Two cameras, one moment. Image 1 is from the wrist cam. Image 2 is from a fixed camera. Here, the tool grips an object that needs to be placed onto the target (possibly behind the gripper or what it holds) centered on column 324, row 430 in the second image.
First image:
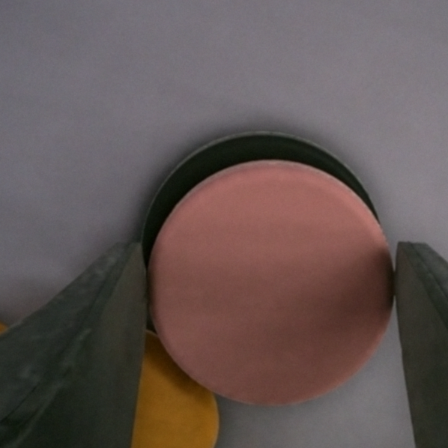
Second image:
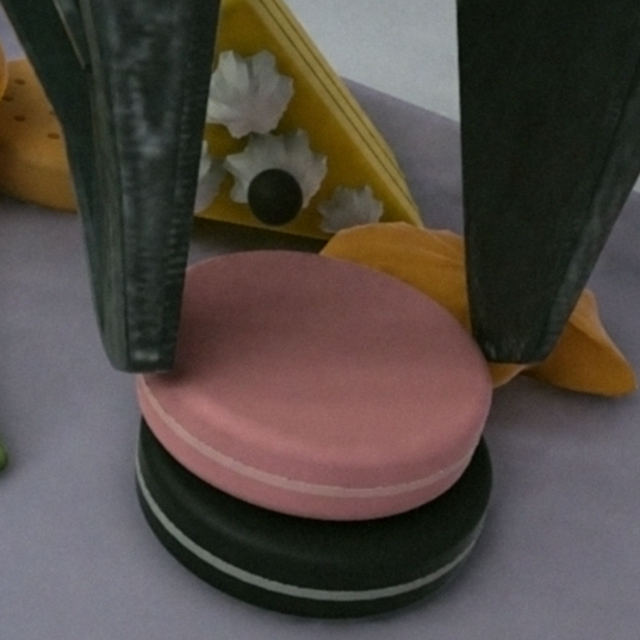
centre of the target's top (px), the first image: [262, 258]
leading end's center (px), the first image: [271, 274]
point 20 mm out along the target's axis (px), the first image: [261, 289]
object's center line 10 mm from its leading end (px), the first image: [270, 290]
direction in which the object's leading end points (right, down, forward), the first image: [0.00, -0.19, 0.98]
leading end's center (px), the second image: [308, 407]
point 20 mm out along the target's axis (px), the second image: [355, 303]
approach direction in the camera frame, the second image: [-0.23, 0.75, 0.61]
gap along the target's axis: 1.9 mm
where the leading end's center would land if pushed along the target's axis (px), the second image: [306, 418]
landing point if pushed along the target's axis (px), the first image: [271, 271]

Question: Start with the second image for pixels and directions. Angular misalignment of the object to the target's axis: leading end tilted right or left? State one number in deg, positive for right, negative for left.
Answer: -1

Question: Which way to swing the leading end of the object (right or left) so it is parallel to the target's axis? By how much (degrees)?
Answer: right, 1 degree

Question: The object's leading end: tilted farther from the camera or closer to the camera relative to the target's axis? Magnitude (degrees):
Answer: closer, 1 degree

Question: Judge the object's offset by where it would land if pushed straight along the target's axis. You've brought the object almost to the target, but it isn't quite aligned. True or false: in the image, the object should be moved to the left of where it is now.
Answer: False

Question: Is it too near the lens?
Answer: No

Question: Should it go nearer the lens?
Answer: Yes
